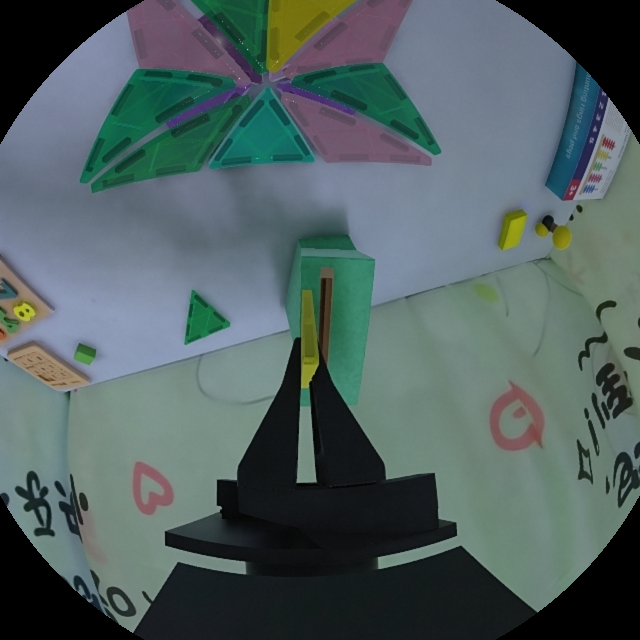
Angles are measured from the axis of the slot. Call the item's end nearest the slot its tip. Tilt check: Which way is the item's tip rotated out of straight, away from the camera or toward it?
The tip is rotated 3° toward the camera.
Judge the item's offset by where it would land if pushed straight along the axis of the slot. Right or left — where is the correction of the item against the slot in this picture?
Right
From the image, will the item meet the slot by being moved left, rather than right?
No
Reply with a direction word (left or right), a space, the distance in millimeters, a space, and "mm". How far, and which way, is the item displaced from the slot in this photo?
left 13 mm
